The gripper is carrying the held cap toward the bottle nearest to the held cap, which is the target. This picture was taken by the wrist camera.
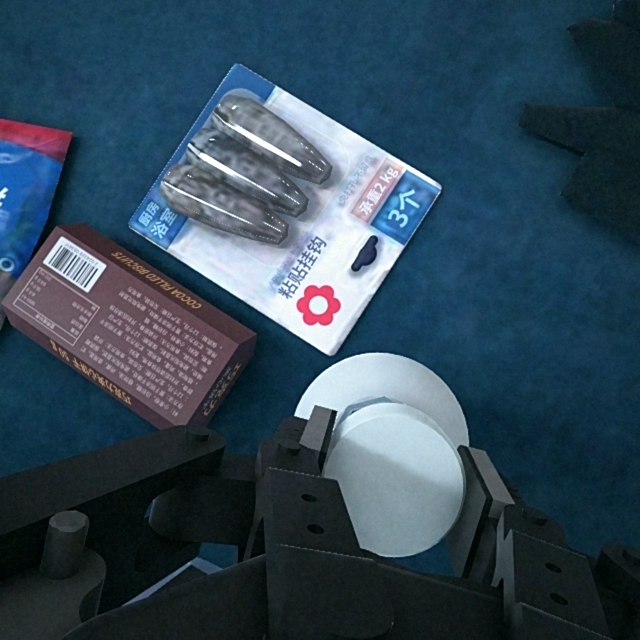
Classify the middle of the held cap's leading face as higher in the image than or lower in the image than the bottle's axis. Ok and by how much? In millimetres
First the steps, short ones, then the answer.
Leading end at [389, 468], bottle at [378, 446]
Gap along the axis ≈ 13.6 mm
Pushed straight on, it lands at [388, 464]
Its miss has a component of 18.2 px down in the image
Scale that way ≈ 3.42 px/mm
Offset = 18.2 / 3.42 = 5.3 mm
=> 5.3 mm lower
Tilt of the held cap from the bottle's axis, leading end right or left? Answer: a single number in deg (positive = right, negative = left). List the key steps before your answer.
Leading end at [389, 468]
10 mm back along its center line: [391, 477]
If it were straight, that would be at [390, 471]
The difference has a component of 1.0 px right
At about 3.9 px/mm, that's 1.0 / 3.9 = 0.3 mm
Its rear end leans asin(0.3 / 10) = 2° that way, so its leading end points left
=> -2
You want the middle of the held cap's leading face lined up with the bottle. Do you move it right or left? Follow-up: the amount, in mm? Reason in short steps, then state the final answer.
Leading end at [389, 468], bottle at [378, 446]
Gap along the axis ≈ 13.6 mm
Pushed straight on, it lands at [388, 464]
Its miss has a component of 9.2 px right
Scale that way ≈ 3.35 px/mm
Offset = 9.2 / 3.35 = 2.7 mm
=> 2.7 mm left
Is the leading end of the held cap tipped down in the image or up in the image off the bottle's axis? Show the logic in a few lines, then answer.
Leading end at [389, 468]
10 mm back along its center line: [391, 477]
If it were straight, that would be at [390, 471]
The difference has a component of 6.2 px down in the image
At about 4.0 px/mm, that's 6.2 / 4.0 = 1.6 mm
Its rear end leans asin(1.6 / 10) = 9° that way, so its leading end points up in the image
=> up
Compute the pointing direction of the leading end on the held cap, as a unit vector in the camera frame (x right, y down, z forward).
[0.07, 0.03, 1.00]
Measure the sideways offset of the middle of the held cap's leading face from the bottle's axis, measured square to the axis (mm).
6.0
